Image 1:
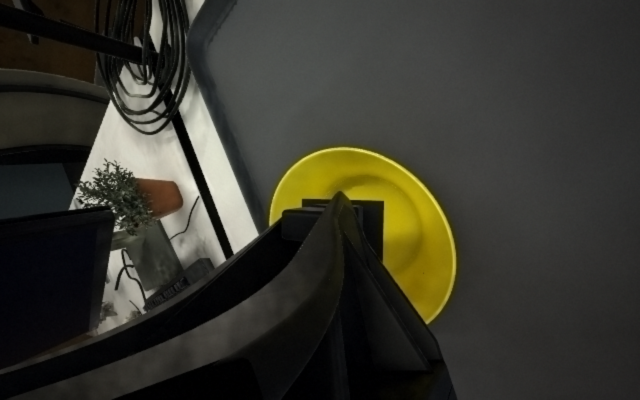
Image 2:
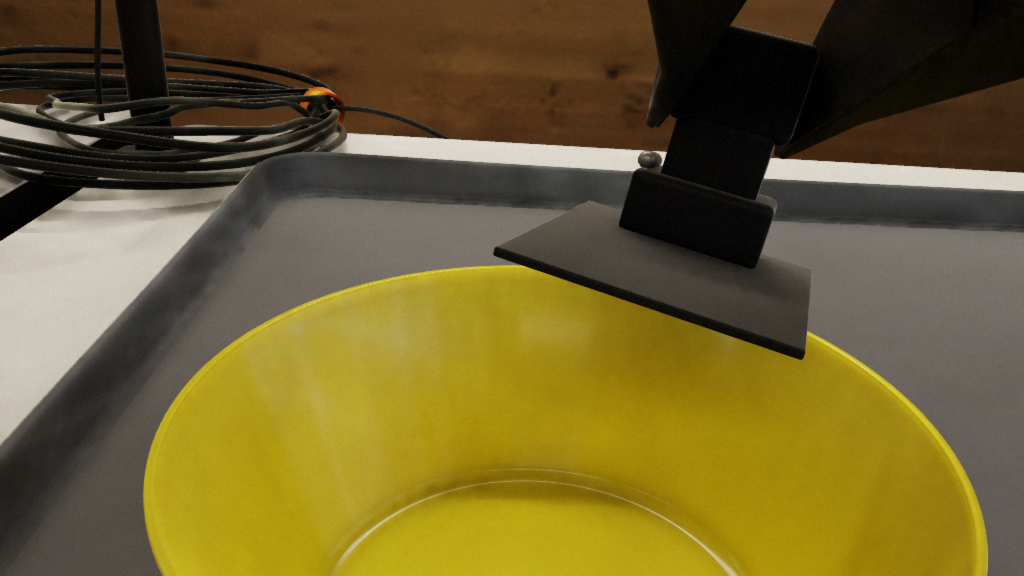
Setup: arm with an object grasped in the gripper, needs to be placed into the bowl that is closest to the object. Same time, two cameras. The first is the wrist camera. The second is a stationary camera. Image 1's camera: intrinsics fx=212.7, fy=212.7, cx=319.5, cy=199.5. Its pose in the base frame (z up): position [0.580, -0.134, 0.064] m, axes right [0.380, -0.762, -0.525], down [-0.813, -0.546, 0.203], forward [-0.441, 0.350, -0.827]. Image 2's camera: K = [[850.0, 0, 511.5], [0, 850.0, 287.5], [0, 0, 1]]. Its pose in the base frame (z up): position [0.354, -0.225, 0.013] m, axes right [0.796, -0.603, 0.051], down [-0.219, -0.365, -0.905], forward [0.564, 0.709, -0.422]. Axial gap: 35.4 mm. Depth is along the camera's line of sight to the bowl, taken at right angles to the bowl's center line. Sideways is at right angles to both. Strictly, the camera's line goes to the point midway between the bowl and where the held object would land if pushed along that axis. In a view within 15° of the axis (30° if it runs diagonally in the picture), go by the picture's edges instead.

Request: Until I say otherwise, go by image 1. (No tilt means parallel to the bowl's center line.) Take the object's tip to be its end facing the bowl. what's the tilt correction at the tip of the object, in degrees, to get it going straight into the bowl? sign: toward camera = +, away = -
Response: +12.2°

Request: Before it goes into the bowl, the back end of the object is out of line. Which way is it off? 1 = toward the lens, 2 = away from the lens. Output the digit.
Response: 1

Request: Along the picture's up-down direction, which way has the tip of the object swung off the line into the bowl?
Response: Downward

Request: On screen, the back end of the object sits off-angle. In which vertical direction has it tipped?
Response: Up

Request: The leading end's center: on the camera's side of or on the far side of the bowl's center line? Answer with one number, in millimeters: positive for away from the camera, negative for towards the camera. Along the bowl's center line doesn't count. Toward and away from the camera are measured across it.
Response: -24.2

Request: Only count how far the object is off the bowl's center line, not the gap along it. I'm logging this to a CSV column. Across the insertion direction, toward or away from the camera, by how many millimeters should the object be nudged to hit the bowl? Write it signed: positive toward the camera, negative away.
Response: -24.2

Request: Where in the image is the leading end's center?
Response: [339, 249]

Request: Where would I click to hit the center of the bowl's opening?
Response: [340, 247]

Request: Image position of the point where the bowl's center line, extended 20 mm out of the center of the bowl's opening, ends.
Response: [329, 256]

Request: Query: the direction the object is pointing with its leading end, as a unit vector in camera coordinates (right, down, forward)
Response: [0.41, -0.04, 0.91]

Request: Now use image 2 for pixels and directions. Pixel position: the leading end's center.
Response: [671, 267]

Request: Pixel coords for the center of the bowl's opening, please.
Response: [560, 419]

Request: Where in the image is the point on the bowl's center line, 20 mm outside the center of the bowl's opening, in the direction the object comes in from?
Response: [567, 343]

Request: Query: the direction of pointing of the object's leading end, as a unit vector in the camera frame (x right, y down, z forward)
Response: [-0.23, 0.92, 0.31]

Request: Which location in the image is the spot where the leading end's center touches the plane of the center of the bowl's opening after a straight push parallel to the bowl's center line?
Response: [652, 402]

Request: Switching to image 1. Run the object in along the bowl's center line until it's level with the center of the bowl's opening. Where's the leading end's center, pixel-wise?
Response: [358, 232]

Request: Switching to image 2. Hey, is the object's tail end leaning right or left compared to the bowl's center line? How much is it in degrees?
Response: right, 9.4°

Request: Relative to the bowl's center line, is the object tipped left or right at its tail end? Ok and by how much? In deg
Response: right, 9.4°
